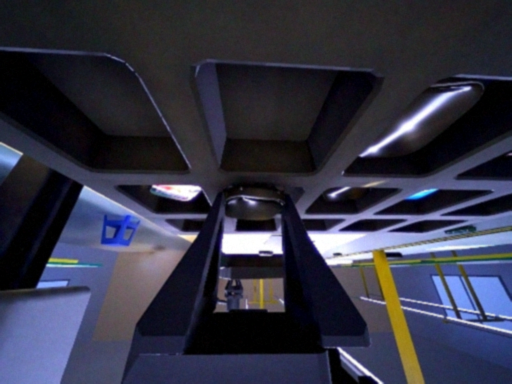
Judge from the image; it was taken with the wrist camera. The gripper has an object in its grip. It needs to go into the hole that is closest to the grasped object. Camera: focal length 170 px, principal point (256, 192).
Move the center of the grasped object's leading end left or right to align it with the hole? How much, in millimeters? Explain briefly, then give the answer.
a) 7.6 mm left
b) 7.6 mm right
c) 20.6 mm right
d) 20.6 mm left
Leading end at (252, 196), hole at (261, 203)
Gap along the axis ≈ 2.8 mm
Pushed straight in, it lands at (252, 193)
Its miss has a component of 9.1 px left
Scale that way ≈ 1.2 px/mm
Offset = 9.1 / 1.2 = 7.6 mm
Final answer: b
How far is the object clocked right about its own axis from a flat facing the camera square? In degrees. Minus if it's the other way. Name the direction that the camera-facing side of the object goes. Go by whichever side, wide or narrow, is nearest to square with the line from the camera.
10
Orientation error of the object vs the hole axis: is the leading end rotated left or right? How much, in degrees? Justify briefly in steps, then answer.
Leading end at (252, 196)
10 mm back along its center line: (252, 209)
If it were straight, that would be at (252, 209)
The difference has a component of 0.4 px left
At about 1.34 px/mm, that's 0.4 / 1.34 = 0.3 mm
Its back end leans asin(0.3 / 10) = 2° that way, so its leading end points right
Final answer: Right, 2 degrees
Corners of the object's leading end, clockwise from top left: (231, 181), (285, 187), (267, 207), (226, 204)
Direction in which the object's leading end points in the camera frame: [0.02, -0.91, 0.41]
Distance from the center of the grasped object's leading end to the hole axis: 22.3 mm
